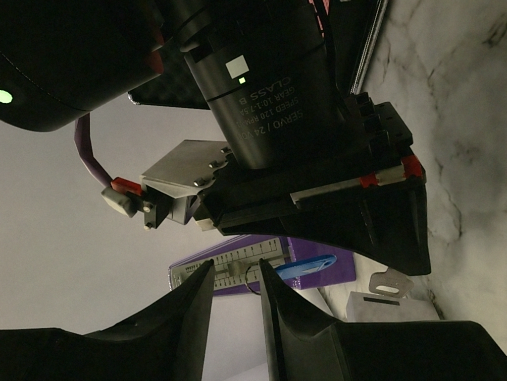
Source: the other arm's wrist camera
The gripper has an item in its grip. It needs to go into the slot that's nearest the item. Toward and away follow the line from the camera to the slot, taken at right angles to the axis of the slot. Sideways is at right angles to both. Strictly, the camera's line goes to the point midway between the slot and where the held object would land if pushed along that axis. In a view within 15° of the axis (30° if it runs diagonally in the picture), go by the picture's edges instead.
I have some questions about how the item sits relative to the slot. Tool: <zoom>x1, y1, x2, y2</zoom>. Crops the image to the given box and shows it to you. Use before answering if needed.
<zoom>330, 260, 430, 360</zoom>
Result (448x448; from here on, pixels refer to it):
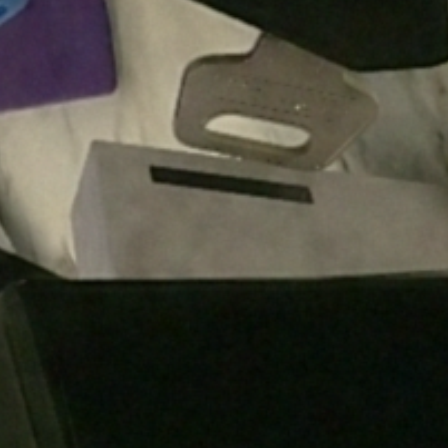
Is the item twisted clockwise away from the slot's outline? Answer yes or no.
Yes
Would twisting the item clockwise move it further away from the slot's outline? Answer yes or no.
Yes
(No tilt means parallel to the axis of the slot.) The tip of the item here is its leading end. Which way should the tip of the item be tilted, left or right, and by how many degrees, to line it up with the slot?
Right, 3.9 degrees
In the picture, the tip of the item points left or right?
left
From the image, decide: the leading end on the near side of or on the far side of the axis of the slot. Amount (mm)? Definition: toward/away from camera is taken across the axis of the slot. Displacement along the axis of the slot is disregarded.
Near side, 14.1 mm
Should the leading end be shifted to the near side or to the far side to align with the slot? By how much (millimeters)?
Far side, 14.1 mm
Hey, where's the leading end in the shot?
[243, 154]
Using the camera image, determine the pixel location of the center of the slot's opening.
[229, 184]
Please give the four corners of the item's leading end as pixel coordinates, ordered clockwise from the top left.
[170, 133], [315, 164], [319, 176], [172, 145]
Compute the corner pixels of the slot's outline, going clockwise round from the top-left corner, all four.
[147, 164], [309, 186], [315, 205], [151, 182]
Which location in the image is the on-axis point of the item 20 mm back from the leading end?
[290, 72]
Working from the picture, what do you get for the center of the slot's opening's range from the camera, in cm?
23.4 cm
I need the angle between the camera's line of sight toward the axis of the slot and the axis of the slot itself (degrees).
39.4 degrees
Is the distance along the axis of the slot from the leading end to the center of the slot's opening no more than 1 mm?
No
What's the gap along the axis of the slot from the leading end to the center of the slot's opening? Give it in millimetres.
24.9 mm
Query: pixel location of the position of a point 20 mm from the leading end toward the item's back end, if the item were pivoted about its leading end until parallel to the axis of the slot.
[279, 69]
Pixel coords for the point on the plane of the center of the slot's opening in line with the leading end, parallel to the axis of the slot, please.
[204, 246]
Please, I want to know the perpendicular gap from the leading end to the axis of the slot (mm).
14.1 mm
